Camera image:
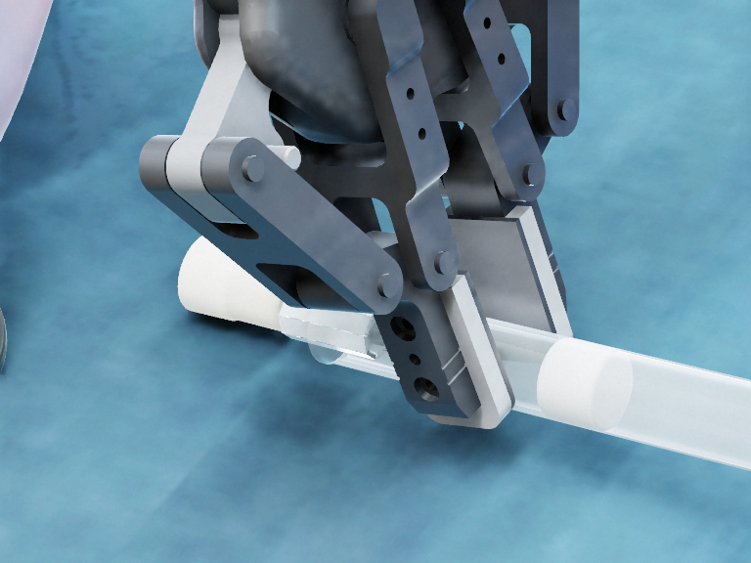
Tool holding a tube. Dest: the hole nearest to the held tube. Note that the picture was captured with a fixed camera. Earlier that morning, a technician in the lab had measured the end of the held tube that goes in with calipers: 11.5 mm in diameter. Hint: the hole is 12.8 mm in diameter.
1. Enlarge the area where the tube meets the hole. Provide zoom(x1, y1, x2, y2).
zoom(230, 220, 390, 380)
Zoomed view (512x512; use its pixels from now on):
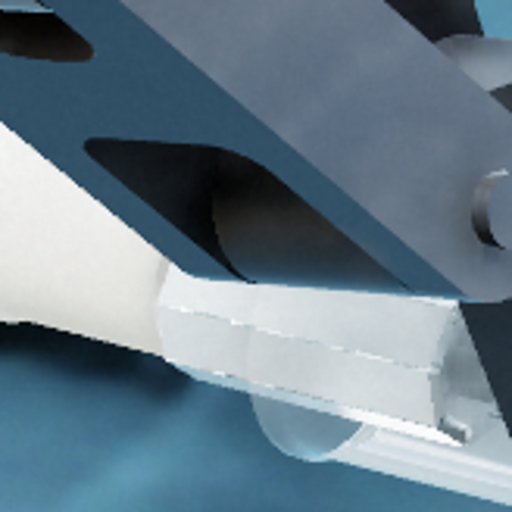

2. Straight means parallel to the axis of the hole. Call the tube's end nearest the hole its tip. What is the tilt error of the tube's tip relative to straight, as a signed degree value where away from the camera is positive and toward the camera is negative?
+7°

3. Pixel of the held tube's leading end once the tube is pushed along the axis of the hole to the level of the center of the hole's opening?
(155, 278)

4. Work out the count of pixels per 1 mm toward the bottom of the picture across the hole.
13.5

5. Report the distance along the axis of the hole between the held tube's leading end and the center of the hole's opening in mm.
4.6 mm

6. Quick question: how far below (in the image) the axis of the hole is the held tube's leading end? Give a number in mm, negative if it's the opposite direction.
2.1

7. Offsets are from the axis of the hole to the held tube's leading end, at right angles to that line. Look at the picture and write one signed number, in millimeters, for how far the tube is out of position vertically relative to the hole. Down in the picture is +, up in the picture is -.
+2.1 mm

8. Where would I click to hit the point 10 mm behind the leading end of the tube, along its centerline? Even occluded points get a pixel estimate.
(317, 324)

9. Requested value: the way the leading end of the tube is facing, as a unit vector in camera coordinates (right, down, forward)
[-0.81, -0.19, 0.55]

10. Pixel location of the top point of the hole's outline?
(230, 181)

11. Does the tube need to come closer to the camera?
No.

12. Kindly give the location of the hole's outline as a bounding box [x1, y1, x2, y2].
[153, 181, 248, 348]
